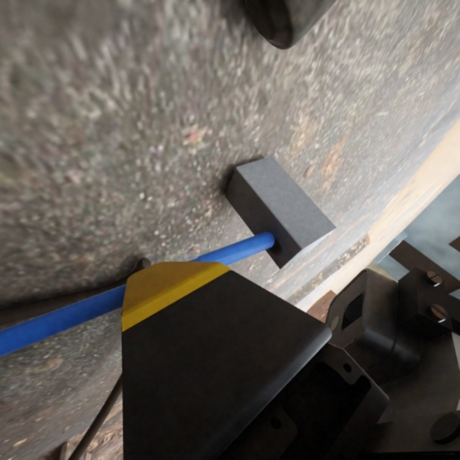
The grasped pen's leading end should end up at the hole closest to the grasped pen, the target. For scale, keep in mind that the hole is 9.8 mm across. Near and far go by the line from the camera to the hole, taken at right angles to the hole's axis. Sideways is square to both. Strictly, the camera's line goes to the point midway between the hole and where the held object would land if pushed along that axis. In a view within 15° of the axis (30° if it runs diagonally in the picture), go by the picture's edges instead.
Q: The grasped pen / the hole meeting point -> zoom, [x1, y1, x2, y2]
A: [200, 180, 300, 280]
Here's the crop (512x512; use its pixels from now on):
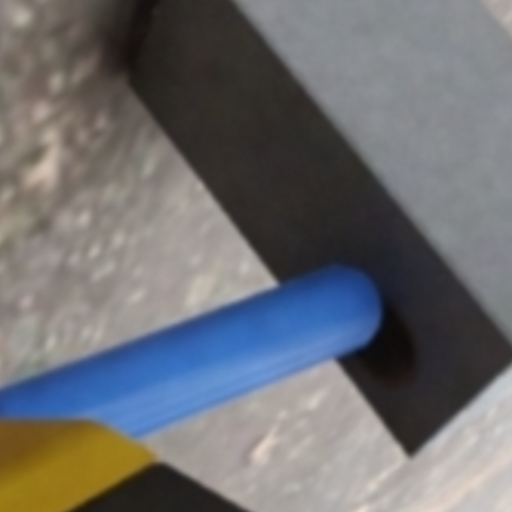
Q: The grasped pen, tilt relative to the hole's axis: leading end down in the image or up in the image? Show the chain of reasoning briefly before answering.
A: Leading end at (360, 300)
30 mm back along its center line: (118, 394)
If it were straight, that would be at (136, 422)
The difference has a component of 33.2 px up in the image
At about 10.59 px/mm, that's 33.2 / 10.59 = 3.1 mm
Its tail end leans asin(3.1 / 30) = 6° that way, so its leading end points down in the image
Final answer: down
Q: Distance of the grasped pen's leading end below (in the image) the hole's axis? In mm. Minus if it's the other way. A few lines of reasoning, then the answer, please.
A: Leading end at (360, 300), hole at (379, 338)
Gap along the axis ≈ 1.3 mm
Pushed straight in, it lands at (368, 296)
Its miss has a component of 42.3 px up in the image
Scale that way ≈ 9.42 px/mm
Offset = 42.3 / 9.42 = 4.5 mm
Final answer: -4.5
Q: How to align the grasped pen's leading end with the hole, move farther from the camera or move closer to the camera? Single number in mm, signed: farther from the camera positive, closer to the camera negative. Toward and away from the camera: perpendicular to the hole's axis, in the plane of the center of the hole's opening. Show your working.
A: Leading end at (360, 300), hole at (379, 338)
Gap along the axis ≈ 1.3 mm
Pushed straight in, it lands at (368, 296)
Its miss has a component of 12.0 px closer to the camera
Scale that way ≈ 5.68 px/mm
Offset = 12.0 / 5.68 = 2.1 mm
Final answer: 2.1
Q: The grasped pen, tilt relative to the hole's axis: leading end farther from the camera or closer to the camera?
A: closer
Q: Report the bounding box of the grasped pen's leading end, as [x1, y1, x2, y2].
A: [334, 261, 387, 339]
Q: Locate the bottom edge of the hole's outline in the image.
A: (402, 379)
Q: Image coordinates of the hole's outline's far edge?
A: (354, 351)
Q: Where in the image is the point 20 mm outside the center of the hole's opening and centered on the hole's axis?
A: (239, 418)
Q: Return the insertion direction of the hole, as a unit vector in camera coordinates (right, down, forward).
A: [0.79, -0.37, 0.50]
